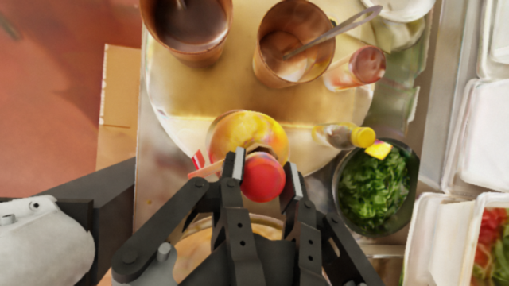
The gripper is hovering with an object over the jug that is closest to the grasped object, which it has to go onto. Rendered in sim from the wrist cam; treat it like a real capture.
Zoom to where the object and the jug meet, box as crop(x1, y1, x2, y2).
crop(210, 130, 310, 230)
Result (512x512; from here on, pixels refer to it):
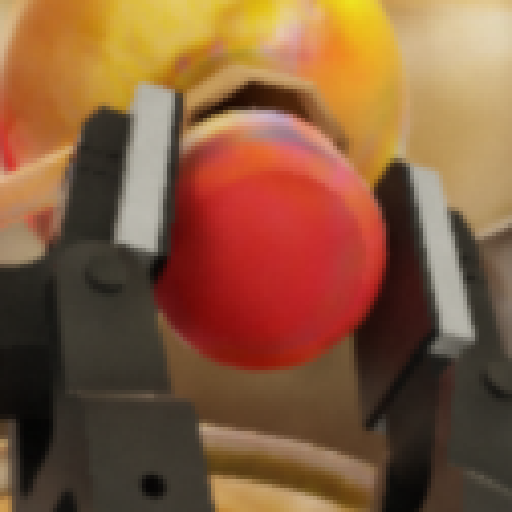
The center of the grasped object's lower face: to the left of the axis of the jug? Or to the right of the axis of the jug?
Left
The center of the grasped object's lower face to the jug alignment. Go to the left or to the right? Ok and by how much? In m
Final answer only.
Right, 0.004 m
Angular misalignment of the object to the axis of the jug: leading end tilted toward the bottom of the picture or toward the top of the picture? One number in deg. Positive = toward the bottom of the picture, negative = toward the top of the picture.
-6.8
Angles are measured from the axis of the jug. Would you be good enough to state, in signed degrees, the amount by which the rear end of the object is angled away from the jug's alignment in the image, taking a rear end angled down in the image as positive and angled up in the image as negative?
+6.8°
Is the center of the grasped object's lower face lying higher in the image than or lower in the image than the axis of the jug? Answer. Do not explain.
Lower
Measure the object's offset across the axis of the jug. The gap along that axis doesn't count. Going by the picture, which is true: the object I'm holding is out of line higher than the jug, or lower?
lower
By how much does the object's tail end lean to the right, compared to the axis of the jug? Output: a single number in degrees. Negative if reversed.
-2.1
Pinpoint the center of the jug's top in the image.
x=264, y=160
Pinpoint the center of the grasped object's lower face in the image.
x=249, y=214
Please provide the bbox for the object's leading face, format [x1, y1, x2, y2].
[139, 108, 355, 315]
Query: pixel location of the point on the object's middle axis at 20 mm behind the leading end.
x=269, y=258
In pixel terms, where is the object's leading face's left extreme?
x=139, y=216
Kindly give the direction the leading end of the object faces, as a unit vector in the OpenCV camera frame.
[-0.13, -0.20, 0.97]
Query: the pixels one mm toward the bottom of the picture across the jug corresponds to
5.9
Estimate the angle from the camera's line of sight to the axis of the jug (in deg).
14.9°
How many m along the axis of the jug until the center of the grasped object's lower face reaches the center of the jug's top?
Hard to tell from nearly end-on: about 0.000 to 0.007 m. A look from the side would help.
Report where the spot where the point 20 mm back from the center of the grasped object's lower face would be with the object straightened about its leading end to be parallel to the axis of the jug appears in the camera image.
x=274, y=242
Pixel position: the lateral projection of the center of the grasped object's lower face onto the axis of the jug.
x=270, y=165
